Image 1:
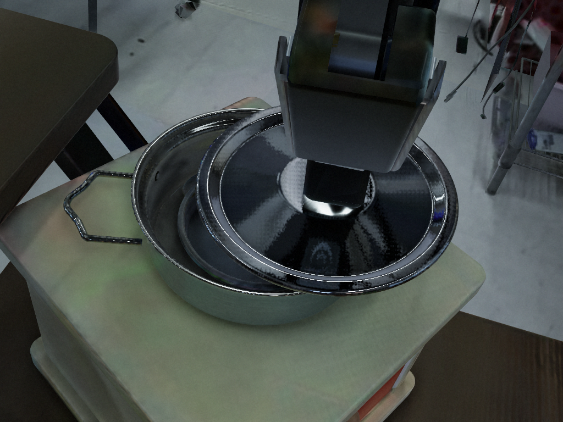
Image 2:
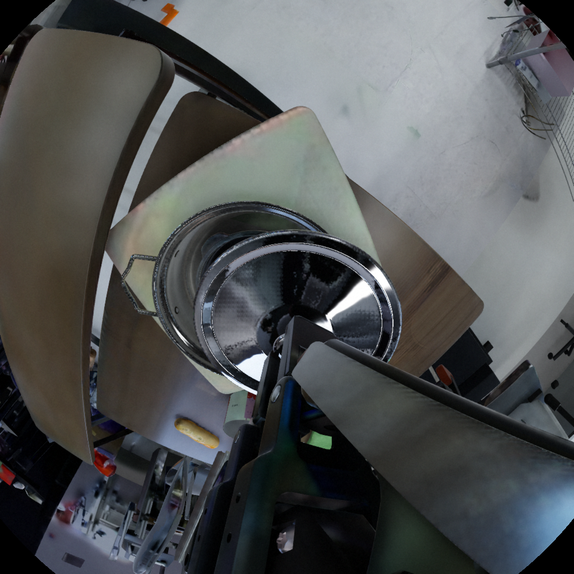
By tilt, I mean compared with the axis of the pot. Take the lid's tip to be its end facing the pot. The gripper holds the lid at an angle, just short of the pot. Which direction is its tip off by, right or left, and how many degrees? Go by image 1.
Right, 4 degrees
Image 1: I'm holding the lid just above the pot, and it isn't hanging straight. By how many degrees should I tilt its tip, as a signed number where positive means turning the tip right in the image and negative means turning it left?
-4°
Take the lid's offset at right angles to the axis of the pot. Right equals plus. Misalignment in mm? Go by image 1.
23.4 mm
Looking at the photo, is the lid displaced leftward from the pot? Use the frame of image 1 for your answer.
No
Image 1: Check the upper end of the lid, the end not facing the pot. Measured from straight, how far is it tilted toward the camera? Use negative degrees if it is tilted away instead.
2°
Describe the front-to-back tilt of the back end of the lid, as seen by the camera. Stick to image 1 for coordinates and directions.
Leaning toward the camera
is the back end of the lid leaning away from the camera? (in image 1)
no
